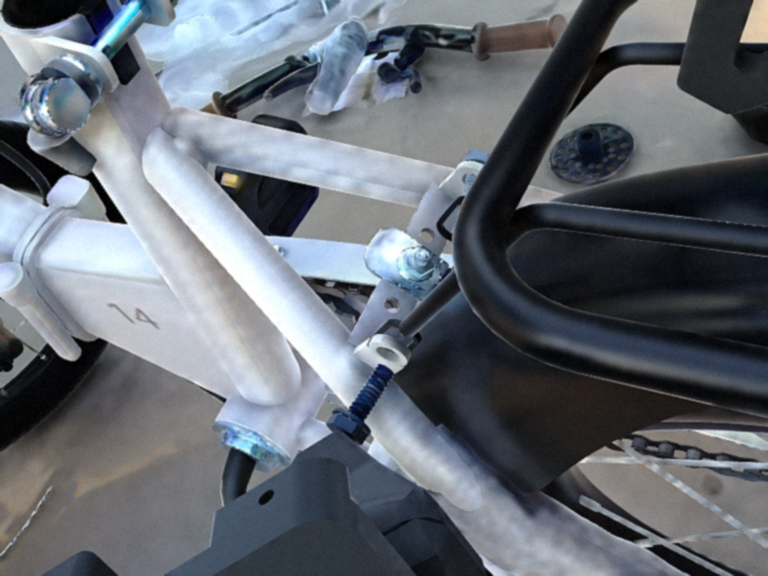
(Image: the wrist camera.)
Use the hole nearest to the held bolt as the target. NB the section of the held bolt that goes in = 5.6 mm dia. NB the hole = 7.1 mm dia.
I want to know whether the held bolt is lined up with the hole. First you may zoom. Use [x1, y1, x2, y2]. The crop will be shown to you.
[310, 330, 440, 460]
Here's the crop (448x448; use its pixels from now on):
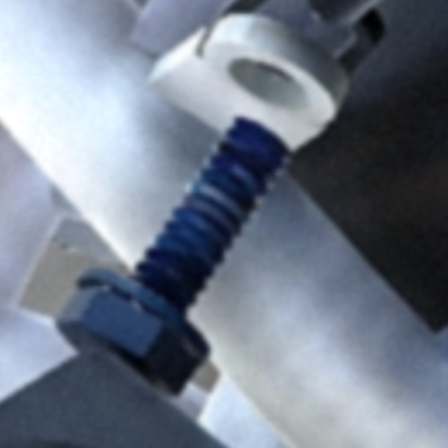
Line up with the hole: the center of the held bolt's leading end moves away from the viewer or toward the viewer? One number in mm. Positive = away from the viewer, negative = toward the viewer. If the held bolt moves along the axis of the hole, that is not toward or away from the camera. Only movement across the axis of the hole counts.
1.6
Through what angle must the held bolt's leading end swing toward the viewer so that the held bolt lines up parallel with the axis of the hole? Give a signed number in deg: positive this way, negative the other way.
-5
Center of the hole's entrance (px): [268, 84]
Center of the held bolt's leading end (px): [262, 138]
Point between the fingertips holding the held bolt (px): [38, 405]
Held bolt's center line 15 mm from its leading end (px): [161, 290]
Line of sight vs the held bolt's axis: 71°
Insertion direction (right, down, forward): [0.41, -0.78, 0.48]
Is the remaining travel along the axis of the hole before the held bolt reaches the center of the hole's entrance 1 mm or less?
No
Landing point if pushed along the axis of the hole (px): [288, 85]
